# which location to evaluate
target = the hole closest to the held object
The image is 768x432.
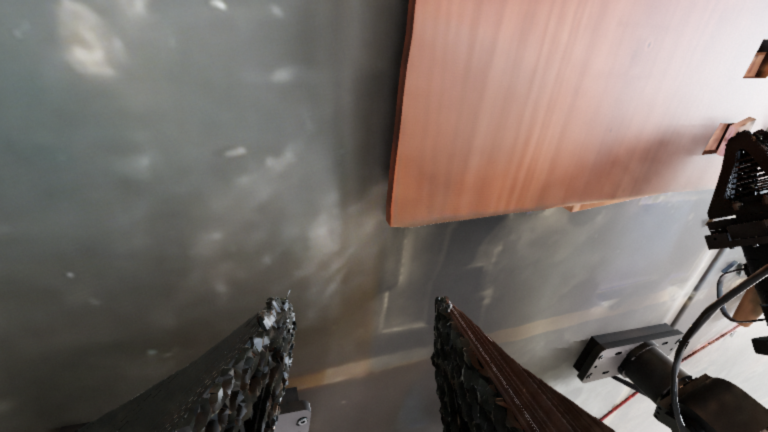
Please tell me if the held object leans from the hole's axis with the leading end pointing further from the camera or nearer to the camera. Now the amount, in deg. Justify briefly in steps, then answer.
Leading end at (731, 136)
10 mm back along its center line: (743, 140)
If it were straight, that would be at (744, 139)
The difference has a component of 0.0 px further from the camera
At about 0.54 px/mm, that's 0.0 / 0.54 = 0.0 mm
Its back end leans asin(0.0 / 10) = 0° that way
Answer: 0 degrees
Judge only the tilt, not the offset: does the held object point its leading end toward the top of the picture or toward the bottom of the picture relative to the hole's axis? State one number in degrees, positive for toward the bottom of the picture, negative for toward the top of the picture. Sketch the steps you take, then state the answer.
Leading end at (731, 136)
10 mm back along its center line: (743, 140)
If it were straight, that would be at (744, 139)
The difference has a component of 1.6 px toward the bottom of the picture
At about 1.25 px/mm, that's 1.6 / 1.25 = 1.3 mm
Its back end leans asin(1.3 / 10) = 7° that way, so its leading end points toward the top of the picture
Answer: -7
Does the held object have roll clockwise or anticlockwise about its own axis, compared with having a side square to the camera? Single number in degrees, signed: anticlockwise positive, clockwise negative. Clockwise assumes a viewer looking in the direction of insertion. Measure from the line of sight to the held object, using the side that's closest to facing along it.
33
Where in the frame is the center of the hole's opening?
(721, 138)
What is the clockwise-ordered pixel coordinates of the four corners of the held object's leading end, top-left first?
(729, 124), (749, 116), (734, 146), (715, 154)
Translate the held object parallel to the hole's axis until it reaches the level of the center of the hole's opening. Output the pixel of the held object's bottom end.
(724, 133)
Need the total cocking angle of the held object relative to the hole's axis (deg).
7 degrees
